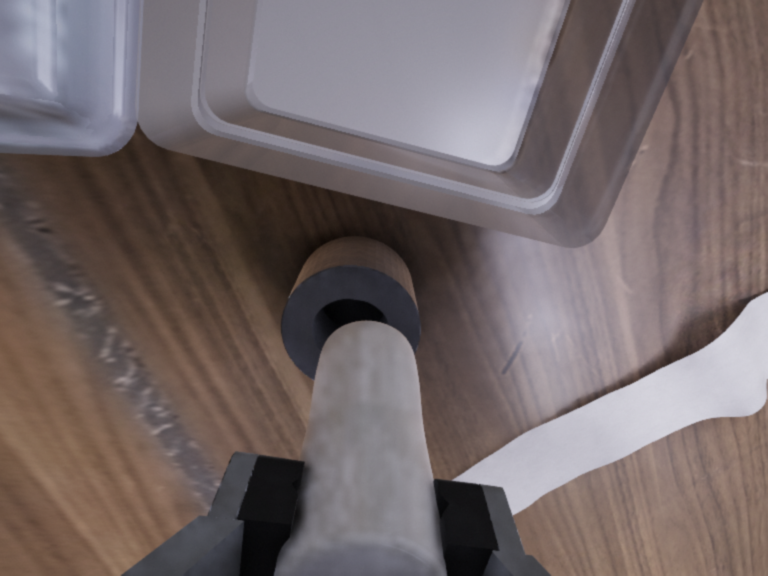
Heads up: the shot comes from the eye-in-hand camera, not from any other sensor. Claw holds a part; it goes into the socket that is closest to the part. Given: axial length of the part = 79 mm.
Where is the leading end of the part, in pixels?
(367, 357)
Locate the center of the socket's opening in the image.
(351, 332)
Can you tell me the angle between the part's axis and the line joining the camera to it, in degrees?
32 degrees
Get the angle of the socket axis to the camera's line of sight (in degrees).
27 degrees
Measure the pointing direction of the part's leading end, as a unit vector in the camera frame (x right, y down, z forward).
[-0.02, -0.39, 0.92]
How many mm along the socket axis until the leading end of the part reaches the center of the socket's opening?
34.6 mm
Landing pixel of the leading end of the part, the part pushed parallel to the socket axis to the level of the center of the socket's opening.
(369, 314)
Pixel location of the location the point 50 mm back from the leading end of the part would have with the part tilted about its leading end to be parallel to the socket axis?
(364, 466)
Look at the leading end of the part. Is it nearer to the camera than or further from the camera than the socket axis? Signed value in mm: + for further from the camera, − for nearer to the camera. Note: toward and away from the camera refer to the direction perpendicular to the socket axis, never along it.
-8.8
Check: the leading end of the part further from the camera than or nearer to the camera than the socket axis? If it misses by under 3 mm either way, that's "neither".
nearer
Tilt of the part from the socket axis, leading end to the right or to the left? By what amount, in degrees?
0 degrees
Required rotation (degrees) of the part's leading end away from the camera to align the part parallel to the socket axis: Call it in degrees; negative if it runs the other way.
1
